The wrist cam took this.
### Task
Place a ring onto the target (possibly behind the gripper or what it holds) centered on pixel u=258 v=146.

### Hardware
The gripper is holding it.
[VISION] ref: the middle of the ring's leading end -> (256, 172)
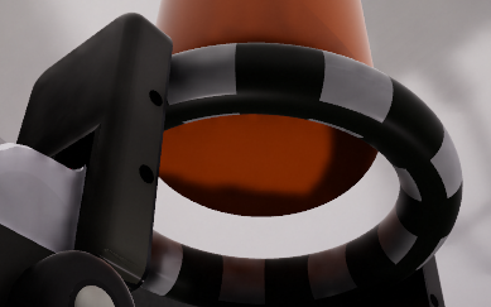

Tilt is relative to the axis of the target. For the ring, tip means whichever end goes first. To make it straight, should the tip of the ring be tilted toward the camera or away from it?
The tip should be tilted 4.2° away from the camera.
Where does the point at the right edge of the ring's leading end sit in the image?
(444, 177)
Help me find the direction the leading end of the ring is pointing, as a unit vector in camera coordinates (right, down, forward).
[0.06, -0.69, 0.72]
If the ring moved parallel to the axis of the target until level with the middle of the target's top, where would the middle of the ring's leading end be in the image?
(257, 148)
